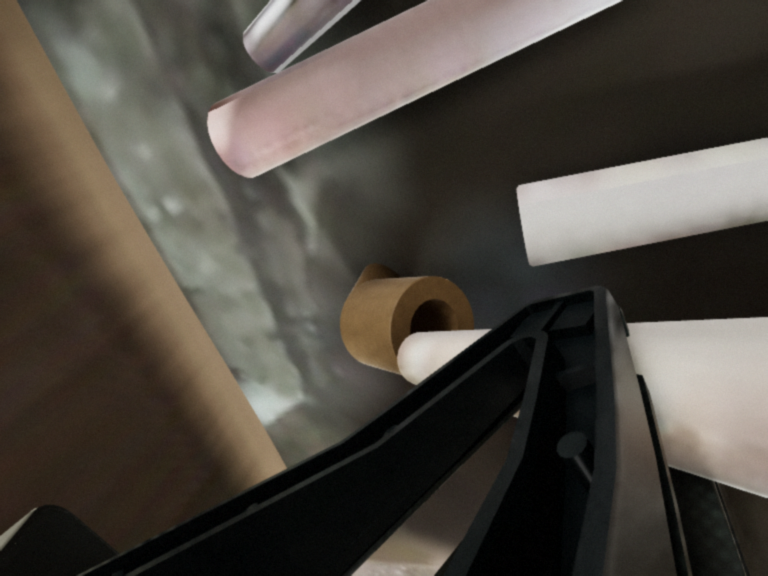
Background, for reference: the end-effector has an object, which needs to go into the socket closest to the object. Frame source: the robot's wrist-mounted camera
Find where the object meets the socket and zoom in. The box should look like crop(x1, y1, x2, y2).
crop(290, 240, 510, 460)
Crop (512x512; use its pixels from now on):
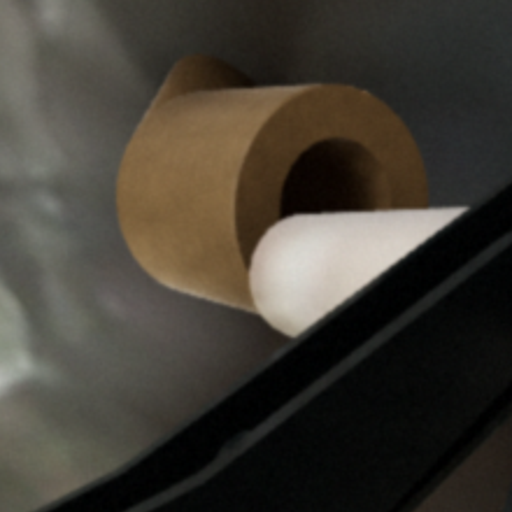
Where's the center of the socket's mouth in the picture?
(337, 206)
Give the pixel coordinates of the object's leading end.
(301, 274)
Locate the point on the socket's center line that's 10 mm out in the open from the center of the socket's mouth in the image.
(390, 212)
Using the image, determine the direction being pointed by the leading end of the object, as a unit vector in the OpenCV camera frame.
[-0.41, 0.08, 0.91]
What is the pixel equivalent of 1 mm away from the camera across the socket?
6.5
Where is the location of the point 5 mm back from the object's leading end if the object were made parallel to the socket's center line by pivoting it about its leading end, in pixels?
(328, 280)
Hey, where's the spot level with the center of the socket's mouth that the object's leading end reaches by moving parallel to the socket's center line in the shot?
(252, 264)
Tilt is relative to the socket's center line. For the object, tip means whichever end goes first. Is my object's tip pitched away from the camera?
Yes.
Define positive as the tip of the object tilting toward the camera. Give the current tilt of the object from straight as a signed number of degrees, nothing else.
-7
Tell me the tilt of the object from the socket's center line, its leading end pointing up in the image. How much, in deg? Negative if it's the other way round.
-3
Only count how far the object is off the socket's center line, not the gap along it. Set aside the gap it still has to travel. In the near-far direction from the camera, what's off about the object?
It's too near the camera.
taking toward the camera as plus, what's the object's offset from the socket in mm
+11 mm
